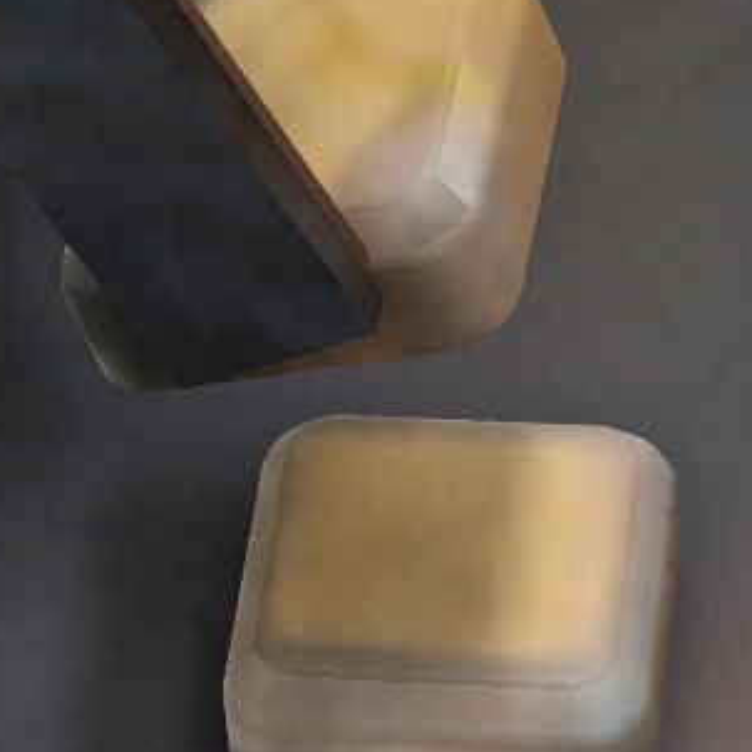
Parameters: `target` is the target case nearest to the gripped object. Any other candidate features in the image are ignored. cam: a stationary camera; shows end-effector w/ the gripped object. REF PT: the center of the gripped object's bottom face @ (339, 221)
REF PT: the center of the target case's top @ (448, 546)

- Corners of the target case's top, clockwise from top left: (285, 405), (655, 420), (620, 695), (234, 677)
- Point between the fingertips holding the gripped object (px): (314, 141)
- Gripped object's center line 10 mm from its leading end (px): (294, 126)
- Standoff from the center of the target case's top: 35 mm
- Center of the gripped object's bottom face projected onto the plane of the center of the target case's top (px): (369, 540)
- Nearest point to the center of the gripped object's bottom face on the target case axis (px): (423, 227)

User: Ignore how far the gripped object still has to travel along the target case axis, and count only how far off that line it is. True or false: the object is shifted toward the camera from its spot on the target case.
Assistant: False

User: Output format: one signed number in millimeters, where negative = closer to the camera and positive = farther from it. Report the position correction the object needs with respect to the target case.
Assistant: -1

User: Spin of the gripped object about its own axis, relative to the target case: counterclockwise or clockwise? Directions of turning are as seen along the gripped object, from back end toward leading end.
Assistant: Clockwise

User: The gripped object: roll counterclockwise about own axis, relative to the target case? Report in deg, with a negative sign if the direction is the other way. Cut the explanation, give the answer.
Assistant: -2.0

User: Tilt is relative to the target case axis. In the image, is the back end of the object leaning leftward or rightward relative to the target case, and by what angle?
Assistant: Leftward, 15.7°

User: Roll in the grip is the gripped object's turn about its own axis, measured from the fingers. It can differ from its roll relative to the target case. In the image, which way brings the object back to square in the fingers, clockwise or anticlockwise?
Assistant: anticlockwise

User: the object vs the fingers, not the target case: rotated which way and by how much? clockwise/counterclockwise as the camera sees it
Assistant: clockwise, 1.9°

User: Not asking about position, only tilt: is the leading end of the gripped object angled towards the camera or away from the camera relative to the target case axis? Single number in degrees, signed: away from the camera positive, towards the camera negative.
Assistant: -3.1

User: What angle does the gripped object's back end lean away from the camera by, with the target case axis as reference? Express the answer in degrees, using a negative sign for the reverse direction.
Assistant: +3.1

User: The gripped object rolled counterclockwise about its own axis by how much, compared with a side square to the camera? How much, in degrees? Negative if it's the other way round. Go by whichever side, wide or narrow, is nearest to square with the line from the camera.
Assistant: -26.1
